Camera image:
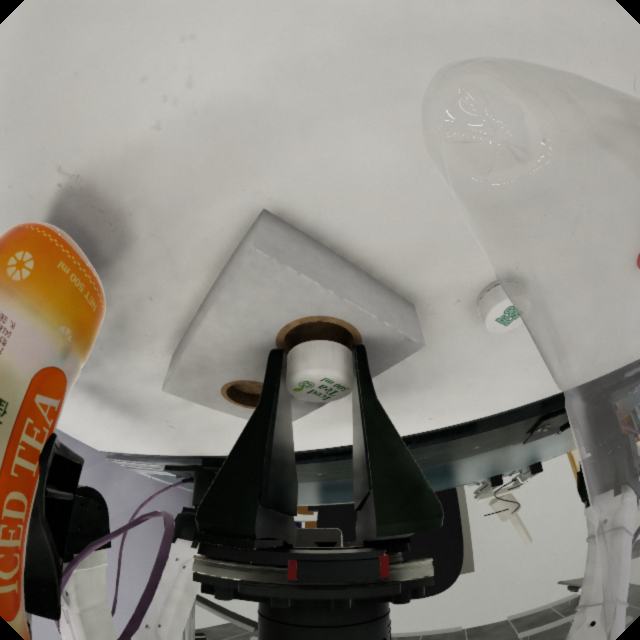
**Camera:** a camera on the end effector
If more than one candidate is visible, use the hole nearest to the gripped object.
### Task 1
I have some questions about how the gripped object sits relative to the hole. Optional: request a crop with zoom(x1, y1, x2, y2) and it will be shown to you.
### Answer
zoom(240, 270, 390, 420)
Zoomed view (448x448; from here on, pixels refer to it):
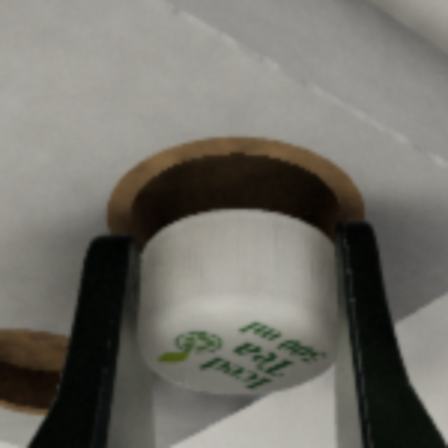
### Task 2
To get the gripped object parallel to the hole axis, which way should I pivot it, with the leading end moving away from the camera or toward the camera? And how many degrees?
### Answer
Away, 1°
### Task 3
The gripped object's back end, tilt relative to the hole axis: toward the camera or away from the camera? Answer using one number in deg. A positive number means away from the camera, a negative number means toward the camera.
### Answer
1
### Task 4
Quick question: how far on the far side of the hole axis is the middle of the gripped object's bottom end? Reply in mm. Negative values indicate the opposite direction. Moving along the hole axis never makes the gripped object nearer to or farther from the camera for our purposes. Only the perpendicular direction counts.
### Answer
7.9
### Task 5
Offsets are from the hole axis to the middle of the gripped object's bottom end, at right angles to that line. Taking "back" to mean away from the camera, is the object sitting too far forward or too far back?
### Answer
too far back
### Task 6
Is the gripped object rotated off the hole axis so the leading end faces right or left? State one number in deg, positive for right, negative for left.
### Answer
1
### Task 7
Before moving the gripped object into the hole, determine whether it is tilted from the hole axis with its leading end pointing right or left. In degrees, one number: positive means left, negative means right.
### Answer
-1
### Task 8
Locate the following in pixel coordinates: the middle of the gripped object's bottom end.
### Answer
[240, 267]
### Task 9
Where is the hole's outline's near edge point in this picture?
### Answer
[234, 153]
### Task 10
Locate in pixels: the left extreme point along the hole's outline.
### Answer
[130, 223]
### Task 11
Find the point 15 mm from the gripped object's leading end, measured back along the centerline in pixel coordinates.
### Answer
[239, 354]
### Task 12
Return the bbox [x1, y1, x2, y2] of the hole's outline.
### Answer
[129, 154, 341, 280]
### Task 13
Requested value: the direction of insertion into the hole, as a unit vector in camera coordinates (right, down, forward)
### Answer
[-0.01, -0.75, 0.66]
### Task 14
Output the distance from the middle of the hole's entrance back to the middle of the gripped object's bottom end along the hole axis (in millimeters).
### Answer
2.6 mm
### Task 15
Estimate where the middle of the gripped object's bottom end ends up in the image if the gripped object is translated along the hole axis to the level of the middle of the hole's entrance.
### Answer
[240, 253]
